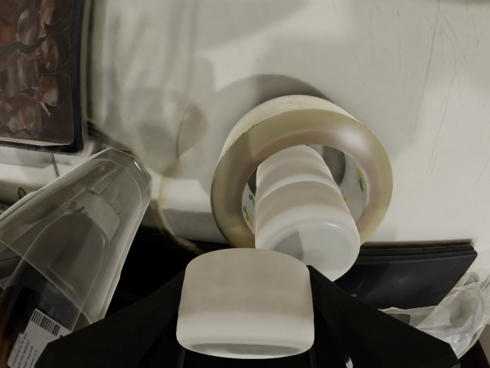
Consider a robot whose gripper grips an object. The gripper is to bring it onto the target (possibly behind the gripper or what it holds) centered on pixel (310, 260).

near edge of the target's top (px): (311, 219)
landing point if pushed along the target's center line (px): (248, 259)
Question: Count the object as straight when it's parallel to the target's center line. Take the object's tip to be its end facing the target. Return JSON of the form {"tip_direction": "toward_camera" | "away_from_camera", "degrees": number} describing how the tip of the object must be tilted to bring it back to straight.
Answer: {"tip_direction": "away_from_camera", "degrees": 13}
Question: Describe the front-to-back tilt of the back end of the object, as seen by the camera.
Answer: Leaning away from the camera
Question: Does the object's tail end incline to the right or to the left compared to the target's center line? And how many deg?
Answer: 1 degree left
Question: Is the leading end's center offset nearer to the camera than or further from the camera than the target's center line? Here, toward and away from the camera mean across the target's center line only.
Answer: nearer
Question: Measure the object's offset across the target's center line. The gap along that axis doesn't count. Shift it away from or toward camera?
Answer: Away
